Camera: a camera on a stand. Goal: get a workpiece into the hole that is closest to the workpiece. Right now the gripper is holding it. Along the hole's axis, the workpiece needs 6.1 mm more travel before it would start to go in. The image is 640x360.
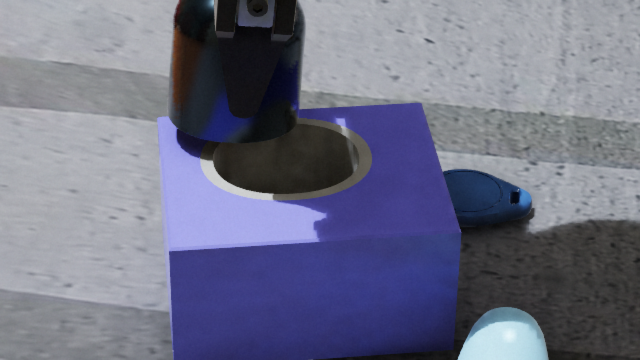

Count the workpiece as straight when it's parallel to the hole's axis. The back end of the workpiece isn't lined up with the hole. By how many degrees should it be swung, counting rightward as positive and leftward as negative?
-5°

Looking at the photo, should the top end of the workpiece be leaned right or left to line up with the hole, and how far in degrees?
Left, 5°

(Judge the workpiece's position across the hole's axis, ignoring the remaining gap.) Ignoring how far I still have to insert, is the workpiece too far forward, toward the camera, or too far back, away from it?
It's too far back.

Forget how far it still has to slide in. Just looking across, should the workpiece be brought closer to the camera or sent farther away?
closer
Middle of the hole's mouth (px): (286, 157)
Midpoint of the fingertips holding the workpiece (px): (242, 87)
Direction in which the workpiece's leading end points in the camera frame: [-0.09, 0.82, 0.56]
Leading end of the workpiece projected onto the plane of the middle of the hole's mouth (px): (233, 130)
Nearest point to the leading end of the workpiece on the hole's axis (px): (286, 139)
